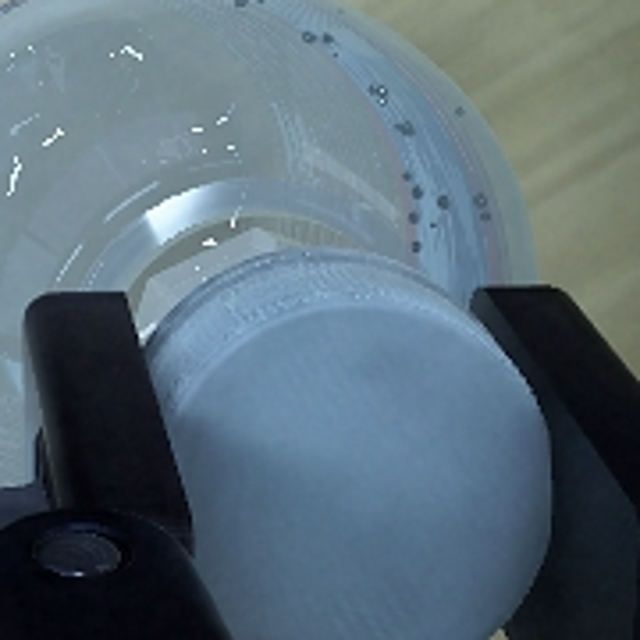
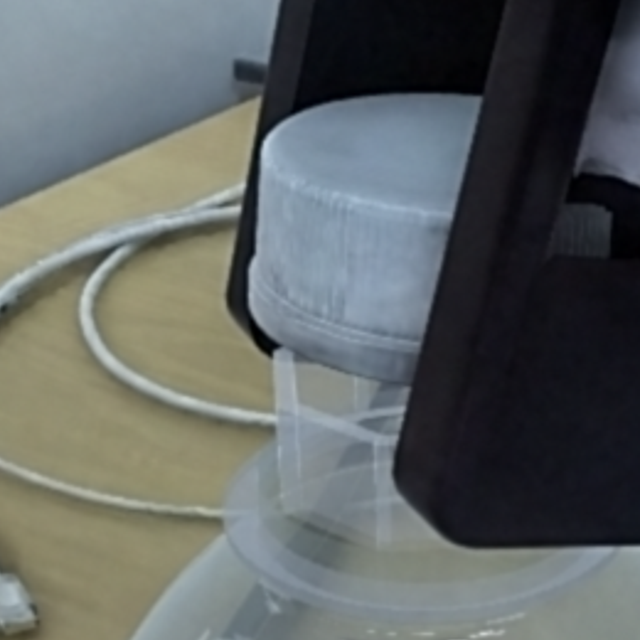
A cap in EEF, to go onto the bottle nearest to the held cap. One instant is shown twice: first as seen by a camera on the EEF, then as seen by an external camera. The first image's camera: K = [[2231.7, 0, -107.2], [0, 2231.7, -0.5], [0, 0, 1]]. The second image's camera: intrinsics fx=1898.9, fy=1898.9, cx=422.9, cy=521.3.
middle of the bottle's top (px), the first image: (284, 401)
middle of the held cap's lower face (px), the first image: (316, 446)
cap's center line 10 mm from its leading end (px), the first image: (346, 487)
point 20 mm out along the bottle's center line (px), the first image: (343, 458)
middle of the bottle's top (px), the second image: (425, 370)
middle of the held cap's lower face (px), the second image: (447, 309)
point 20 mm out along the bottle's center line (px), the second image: (423, 100)
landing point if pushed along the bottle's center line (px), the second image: (447, 355)
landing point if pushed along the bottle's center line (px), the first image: (305, 436)
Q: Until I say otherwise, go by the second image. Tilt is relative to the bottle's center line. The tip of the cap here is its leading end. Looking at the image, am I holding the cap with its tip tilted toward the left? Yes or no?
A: Yes
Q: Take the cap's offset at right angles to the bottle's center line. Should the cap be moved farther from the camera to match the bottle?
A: No
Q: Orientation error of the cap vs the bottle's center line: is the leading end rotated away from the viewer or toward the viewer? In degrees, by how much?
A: 2° toward
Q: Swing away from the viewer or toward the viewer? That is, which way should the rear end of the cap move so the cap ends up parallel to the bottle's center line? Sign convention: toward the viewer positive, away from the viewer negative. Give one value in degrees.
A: +2
